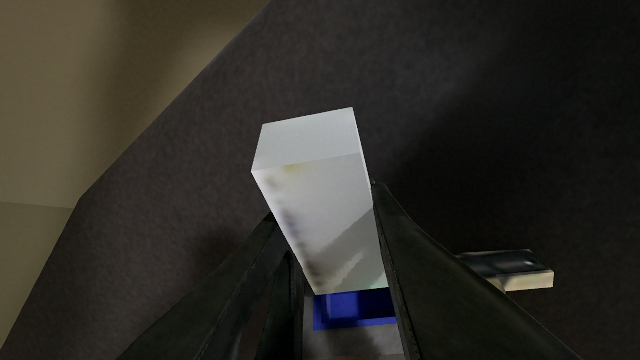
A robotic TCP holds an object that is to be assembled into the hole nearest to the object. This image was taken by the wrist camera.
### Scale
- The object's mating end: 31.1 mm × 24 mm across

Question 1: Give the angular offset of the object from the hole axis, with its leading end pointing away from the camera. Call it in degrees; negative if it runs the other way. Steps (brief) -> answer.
Leading end at (350, 264)
50 mm back along its center line: (328, 176)
If it were straight, that would be at (326, 173)
The difference has a component of 3.3 px toward the camera
At about 1.96 px/mm, that's 3.3 / 1.96 = 1.7 mm
Its back end leans asin(1.7 / 50) = 2° that way, so its leading end points away from the camera
Answer: 2
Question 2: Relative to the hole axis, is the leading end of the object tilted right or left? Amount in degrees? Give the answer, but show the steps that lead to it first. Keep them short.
Leading end at (350, 264)
50 mm back along its center line: (328, 176)
If it were straight, that would be at (326, 173)
The difference has a component of 0.3 px right
At about 3.17 px/mm, that's 0.3 / 3.17 = 0.1 mm
Its back end leans asin(0.1 / 50) = 0° that way
Answer: 0°
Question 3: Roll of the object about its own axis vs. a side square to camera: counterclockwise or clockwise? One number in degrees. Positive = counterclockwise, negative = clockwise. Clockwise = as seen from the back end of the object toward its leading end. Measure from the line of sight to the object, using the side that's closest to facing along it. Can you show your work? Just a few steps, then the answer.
Across its leading end, its midline runs from (315, 268) to (387, 259)
Square to the camera, that would run from (315, 272) to (385, 255)
So it's rolled about 8° clockwise
Answer: -8
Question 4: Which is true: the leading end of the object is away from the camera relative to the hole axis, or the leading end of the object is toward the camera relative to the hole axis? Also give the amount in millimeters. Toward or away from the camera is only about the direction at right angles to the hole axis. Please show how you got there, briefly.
Leading end at (350, 264), hole at (356, 292)
Gap along the axis ≈ 15.6 mm
Pushed straight in, it lands at (355, 283)
Its miss has a component of 8.1 px away from the camera
Scale that way ≈ 2.05 px/mm
Offset = 8.1 / 2.05 = 4.0 mm
Answer: Away, 4.0 mm
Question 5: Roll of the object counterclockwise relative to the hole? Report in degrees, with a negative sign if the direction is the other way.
1
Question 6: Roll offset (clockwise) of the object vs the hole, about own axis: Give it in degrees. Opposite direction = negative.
-1
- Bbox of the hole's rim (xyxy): [321, 264, 398, 323]
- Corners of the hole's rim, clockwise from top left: (321, 271), (388, 264), (398, 316), (321, 323)
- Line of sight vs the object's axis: 33°
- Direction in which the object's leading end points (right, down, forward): [0.21, 0.73, 0.65]
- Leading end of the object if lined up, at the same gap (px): (351, 272)
